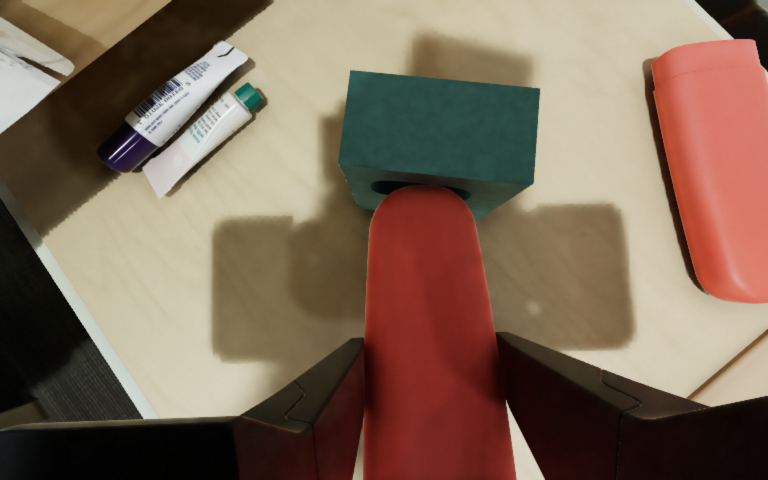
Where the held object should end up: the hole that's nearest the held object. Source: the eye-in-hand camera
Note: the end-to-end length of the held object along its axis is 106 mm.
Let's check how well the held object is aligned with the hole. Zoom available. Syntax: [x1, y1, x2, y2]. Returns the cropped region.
[190, 50, 600, 460]
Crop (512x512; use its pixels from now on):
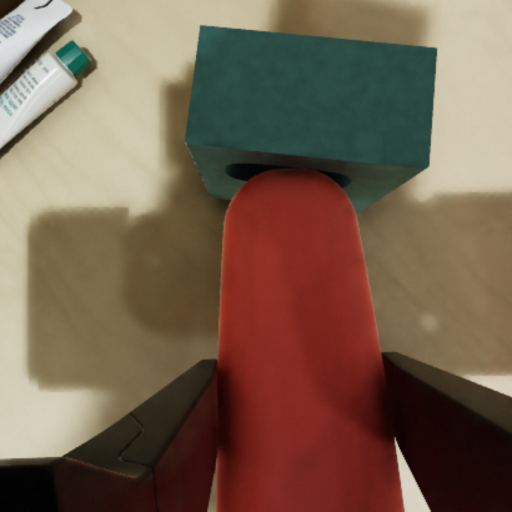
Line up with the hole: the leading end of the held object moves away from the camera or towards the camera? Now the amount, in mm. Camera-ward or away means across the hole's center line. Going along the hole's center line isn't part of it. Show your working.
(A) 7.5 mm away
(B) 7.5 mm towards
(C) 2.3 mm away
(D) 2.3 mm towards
Leading end at (285, 174), hole at (286, 177)
Gap along the axis ≈ 1.1 mm
Pushed straight in, it lands at (286, 170)
Its miss has a component of 7.1 px towards the camera
Scale that way ≈ 0.95 px/mm
Offset = 7.1 / 0.95 = 7.5 mm
=> A
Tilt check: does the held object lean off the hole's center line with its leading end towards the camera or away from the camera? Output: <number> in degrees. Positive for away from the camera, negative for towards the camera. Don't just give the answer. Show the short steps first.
If it were straight, the held object would be seen about 75° from end-on
It's seen about 68° from end-on
Its tail end leans 75 - 68 = 7° towards the camera, so its leading end points away from the camera
=> +7
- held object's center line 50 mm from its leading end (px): (298, 366)
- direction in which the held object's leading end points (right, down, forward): [-0.04, -0.97, 0.23]
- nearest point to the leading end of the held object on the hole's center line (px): (286, 181)
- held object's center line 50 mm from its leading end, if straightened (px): (265, 362)
